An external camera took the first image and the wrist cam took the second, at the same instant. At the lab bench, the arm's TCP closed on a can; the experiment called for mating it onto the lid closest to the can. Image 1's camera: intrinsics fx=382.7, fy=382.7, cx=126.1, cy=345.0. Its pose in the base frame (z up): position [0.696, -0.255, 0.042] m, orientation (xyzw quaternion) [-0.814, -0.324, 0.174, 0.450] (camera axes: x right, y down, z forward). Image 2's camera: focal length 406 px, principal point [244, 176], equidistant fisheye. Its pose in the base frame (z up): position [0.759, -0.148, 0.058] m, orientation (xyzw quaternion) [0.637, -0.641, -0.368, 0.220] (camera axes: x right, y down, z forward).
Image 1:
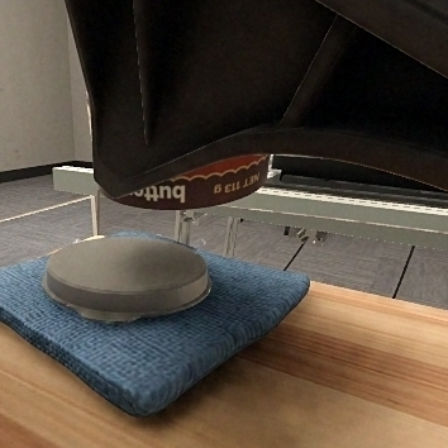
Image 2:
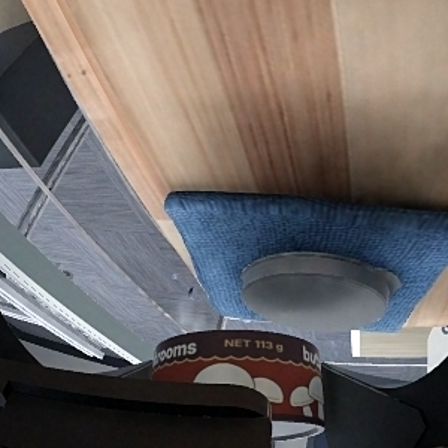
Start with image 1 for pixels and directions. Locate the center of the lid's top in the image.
[127, 259]

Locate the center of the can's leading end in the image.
[179, 175]

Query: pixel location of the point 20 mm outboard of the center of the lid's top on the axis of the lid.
[127, 205]

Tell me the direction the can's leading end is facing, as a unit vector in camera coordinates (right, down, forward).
[0.08, 0.74, 0.67]

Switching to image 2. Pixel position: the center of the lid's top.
[313, 308]

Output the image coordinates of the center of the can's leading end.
[236, 359]

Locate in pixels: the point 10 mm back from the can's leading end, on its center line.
[236, 383]

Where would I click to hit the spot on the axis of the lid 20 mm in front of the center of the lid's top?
[308, 352]

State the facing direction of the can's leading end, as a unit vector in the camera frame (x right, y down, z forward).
[0.00, -0.72, 0.70]

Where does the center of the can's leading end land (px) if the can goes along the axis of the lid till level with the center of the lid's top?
[249, 298]

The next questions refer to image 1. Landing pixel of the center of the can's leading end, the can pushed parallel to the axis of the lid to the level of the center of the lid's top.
[174, 245]

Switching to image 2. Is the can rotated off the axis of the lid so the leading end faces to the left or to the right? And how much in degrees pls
11 deg left

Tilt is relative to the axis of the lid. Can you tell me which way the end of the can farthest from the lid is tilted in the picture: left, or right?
Right

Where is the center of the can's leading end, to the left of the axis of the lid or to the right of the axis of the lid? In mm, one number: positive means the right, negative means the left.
-27.4

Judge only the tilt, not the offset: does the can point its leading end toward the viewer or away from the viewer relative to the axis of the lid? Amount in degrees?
4 deg away

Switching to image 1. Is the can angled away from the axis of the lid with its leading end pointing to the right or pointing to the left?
right
